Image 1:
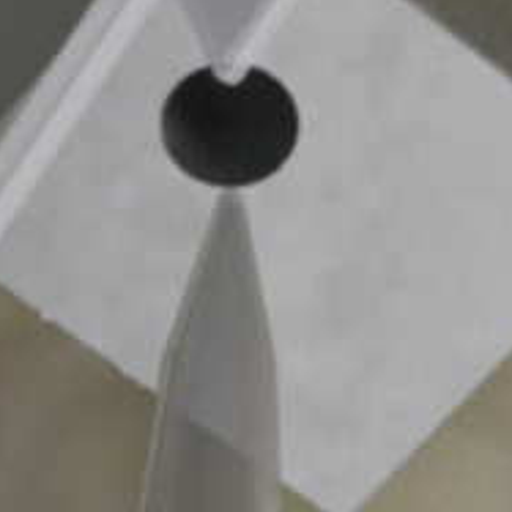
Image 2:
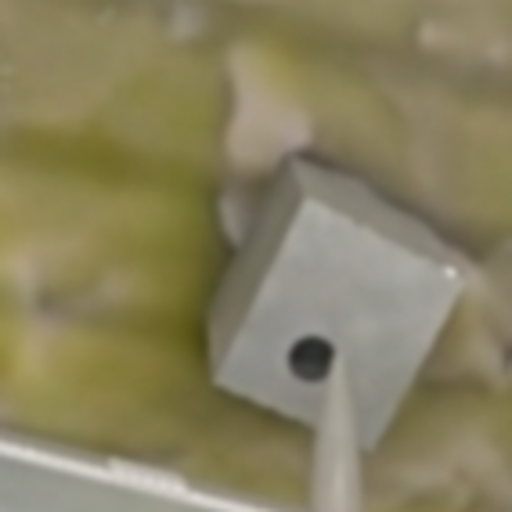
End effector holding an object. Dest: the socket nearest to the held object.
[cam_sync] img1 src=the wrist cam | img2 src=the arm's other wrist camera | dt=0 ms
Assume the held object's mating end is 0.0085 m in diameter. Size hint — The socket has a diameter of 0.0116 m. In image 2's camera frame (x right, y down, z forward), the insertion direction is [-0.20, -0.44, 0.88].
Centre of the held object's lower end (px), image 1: (230, 198)
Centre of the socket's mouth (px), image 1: (229, 125)
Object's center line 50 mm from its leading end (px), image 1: (213, 456)
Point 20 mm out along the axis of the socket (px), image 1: (232, 241)
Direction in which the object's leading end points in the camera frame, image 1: [0.04, -0.23, 0.97]
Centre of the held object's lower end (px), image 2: (338, 354)
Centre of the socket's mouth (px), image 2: (312, 359)
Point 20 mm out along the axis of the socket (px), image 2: (321, 389)
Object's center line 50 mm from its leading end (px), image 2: (336, 452)
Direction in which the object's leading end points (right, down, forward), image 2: [-0.08, -0.50, 0.86]
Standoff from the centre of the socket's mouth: 1.3 mm
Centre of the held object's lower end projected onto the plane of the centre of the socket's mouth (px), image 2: (337, 353)
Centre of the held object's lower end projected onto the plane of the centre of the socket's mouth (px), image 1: (230, 190)
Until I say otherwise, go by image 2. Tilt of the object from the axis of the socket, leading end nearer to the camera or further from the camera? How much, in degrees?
Nearer, 1°
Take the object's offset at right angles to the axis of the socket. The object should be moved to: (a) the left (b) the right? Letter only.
a
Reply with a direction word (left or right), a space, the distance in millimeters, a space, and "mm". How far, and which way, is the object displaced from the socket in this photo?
right 6.1 mm
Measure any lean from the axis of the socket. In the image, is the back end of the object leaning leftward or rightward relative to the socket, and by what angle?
Leftward, 8°
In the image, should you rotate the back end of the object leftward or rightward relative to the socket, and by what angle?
Rightward, 8°
